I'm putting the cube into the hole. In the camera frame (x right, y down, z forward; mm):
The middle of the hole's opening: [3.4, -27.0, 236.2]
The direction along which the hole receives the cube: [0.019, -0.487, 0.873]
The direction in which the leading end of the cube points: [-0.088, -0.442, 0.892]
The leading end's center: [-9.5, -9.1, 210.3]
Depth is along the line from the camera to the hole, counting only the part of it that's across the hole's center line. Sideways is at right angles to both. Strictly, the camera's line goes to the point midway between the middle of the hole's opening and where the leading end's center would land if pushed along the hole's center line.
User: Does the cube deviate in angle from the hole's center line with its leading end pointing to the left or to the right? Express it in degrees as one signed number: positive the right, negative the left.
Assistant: -6

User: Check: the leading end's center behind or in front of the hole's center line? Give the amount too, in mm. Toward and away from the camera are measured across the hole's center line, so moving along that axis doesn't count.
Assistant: behind, 4 mm

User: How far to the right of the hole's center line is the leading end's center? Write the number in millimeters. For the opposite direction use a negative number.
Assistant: -12

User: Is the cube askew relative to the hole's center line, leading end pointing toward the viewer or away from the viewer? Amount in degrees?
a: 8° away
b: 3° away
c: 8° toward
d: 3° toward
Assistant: b
